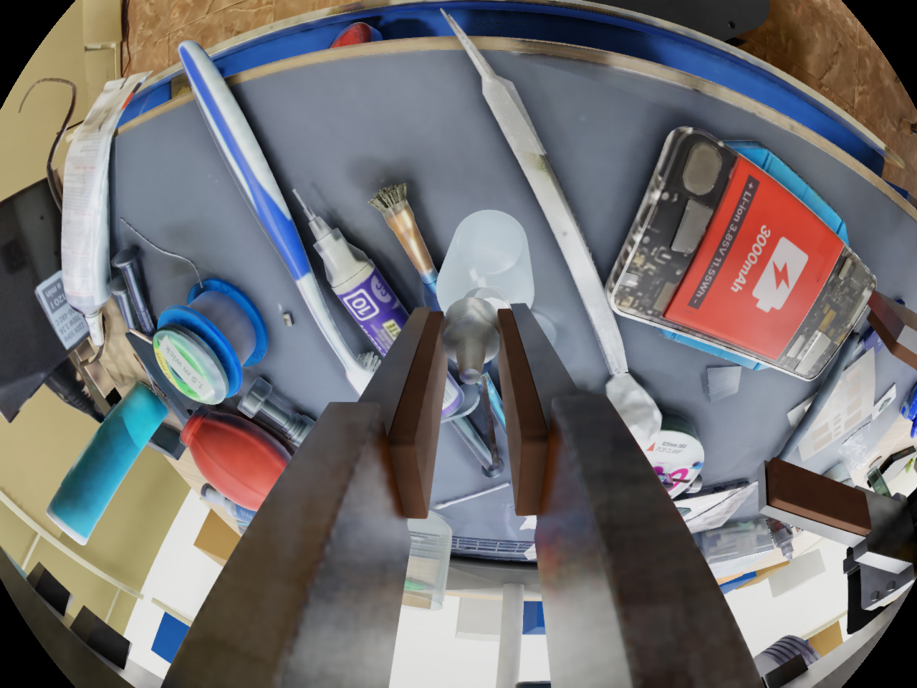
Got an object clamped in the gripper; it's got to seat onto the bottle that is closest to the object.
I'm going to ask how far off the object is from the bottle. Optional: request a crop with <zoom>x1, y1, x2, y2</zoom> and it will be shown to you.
<zoom>400, 280, 570, 450</zoom>
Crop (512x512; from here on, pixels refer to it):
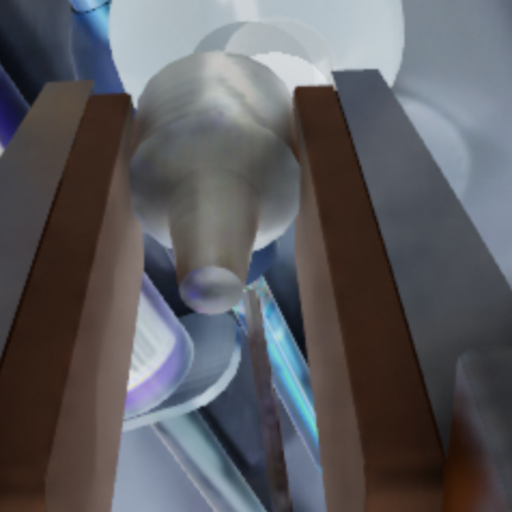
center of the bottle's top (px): (275, 104)
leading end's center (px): (216, 122)
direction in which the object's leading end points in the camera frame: [0.05, -0.59, 0.80]
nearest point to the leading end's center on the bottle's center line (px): (274, 126)
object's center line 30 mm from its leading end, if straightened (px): (175, 410)
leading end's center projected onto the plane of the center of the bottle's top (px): (219, 100)
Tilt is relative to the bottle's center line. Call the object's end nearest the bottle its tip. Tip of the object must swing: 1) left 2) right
2
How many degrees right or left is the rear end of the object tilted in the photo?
3° right.
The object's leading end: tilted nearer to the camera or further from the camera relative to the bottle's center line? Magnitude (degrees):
further, 1 deg
